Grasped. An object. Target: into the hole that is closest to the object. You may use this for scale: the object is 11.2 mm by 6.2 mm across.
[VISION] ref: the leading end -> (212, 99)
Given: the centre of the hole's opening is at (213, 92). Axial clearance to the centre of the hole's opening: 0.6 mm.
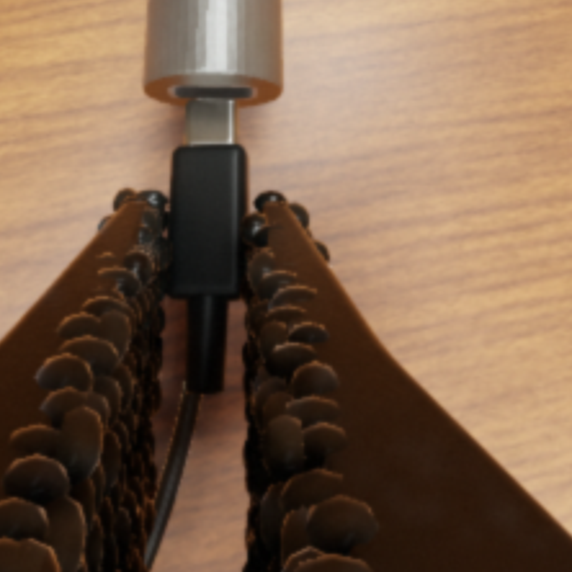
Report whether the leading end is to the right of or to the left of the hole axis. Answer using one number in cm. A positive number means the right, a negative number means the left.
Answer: -0.01

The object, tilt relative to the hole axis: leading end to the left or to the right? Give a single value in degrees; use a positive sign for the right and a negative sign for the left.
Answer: 0

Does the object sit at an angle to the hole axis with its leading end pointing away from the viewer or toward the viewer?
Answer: Away

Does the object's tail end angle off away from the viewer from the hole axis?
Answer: No

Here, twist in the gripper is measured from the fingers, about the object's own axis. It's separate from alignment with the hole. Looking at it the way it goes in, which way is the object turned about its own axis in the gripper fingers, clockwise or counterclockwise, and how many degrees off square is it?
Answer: 10° counterclockwise

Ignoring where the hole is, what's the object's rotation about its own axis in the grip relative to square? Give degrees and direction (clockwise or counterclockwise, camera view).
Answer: 10° counterclockwise

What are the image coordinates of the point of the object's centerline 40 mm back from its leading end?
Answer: (204, 393)

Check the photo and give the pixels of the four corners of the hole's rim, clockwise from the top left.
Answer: (171, 86), (253, 86), (252, 98), (175, 98)

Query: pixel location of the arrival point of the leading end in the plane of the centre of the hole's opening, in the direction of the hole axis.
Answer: (212, 95)

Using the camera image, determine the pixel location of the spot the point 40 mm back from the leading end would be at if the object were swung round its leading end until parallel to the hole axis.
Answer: (205, 390)

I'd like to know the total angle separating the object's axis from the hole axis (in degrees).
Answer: 5°

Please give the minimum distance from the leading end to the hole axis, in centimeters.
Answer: 0.19 cm
